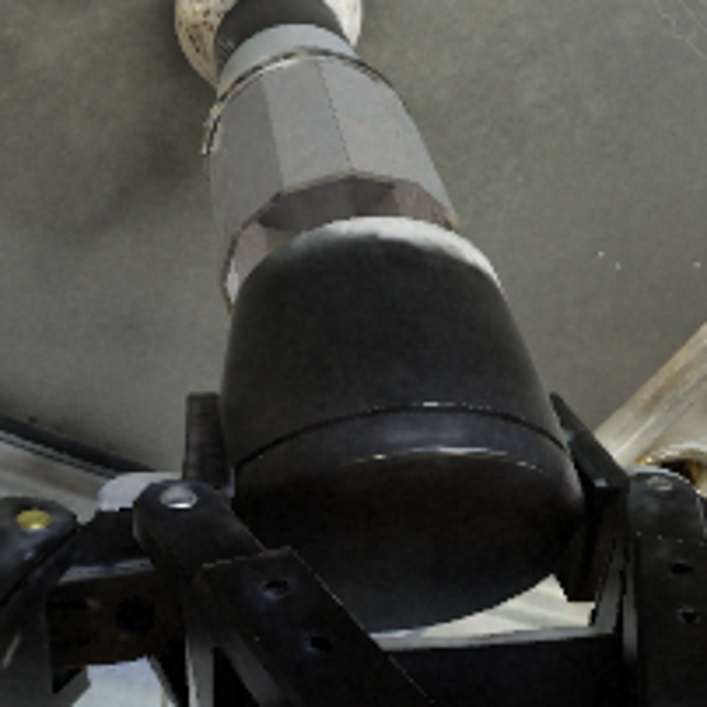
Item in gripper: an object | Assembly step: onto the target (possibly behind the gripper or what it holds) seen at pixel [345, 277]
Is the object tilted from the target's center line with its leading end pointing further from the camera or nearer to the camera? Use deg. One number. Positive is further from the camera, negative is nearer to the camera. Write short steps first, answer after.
If it were straight, the object would be seen about 41° from end-on
It's seen about 48° from end-on
Its tail end leans 48 - 41 = 7° further from the camera, so its leading end points nearer to the camera
Answer: -7
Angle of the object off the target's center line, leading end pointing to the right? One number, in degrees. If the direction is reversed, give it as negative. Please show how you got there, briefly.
Leading end at [366, 314]
50 mm back along its center line: [393, 554]
If it were straight, that would be at [422, 528]
The difference has a component of 34.6 px to the left
At about 6.63 px/mm, that's 34.6 / 6.63 = 5.2 mm
Its tail end leans asin(5.2 / 50) = 6° that way, so its leading end points to the right
Answer: 6
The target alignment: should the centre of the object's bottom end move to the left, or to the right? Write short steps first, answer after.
Leading end at [366, 314], target at [345, 277]
Gap along the axis ≈ 12.2 mm
Pushed straight on, it lands at [355, 274]
Its miss has a component of 10.3 px to the right
Scale that way ≈ 5.1 px/mm
Offset = 10.3 / 5.1 = 2.0 mm
Answer: Left
